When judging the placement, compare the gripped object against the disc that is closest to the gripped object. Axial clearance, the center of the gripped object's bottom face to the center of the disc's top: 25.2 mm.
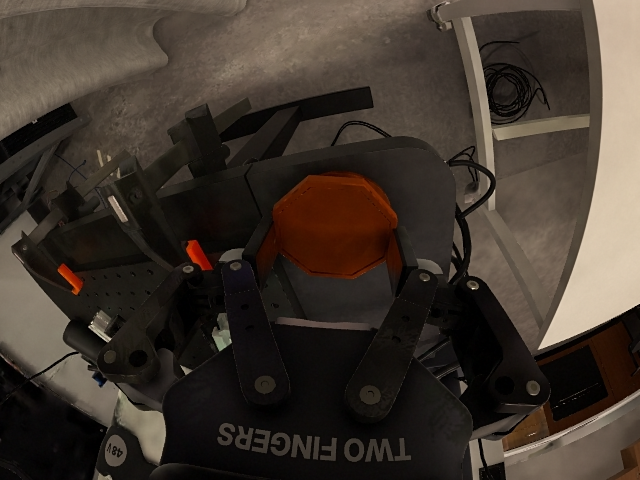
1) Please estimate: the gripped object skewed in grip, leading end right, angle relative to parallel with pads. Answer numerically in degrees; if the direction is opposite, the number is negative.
0

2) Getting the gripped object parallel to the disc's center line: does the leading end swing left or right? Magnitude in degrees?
Left, 1°

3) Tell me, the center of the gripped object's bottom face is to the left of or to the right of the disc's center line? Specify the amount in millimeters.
Left, 3.5 mm

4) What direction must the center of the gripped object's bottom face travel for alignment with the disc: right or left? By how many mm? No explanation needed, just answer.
Right, 3.5 mm

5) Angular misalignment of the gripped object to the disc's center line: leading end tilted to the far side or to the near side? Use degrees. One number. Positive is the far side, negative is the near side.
0

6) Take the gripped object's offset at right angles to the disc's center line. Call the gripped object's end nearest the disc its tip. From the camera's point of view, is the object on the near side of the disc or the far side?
The near side.

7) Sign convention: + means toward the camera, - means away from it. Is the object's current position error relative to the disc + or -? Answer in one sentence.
The error is +.
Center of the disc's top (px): x=340, y=220
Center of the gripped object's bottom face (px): x=334, y=228
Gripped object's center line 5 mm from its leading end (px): x=333, y=234
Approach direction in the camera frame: [0.08, -0.63, 0.77]
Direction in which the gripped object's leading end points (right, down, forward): [0.09, -0.63, 0.77]
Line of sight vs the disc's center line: 35°
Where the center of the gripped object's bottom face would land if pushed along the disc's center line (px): x=335, y=204
